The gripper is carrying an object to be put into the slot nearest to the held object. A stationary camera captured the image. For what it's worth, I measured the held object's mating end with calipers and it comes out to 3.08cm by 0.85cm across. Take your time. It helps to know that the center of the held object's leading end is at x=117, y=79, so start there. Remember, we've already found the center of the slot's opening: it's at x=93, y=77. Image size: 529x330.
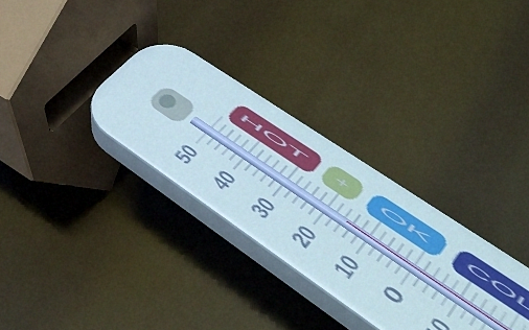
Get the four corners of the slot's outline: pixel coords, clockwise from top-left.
x=43, y=105, x=136, y=21, x=138, y=51, x=50, y=134

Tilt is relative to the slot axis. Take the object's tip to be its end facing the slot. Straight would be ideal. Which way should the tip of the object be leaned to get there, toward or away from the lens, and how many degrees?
Away from the lens, 4°

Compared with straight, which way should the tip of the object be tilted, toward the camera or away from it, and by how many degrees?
Away from the camera, 4°

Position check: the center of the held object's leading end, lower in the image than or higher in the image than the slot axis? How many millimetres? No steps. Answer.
2.1 mm higher

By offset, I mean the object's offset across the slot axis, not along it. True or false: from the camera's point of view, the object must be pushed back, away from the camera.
False

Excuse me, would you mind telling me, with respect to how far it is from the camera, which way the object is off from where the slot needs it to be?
Too far from the camera

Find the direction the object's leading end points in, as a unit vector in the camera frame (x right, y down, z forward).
[-0.76, -0.57, 0.30]

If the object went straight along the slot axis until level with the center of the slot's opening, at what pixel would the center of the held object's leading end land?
x=107, y=74

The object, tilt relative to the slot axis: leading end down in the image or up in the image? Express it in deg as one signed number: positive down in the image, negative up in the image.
-5

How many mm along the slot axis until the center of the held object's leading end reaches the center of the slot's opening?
2.9 mm

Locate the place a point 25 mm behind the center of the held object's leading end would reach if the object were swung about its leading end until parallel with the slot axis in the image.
x=204, y=128
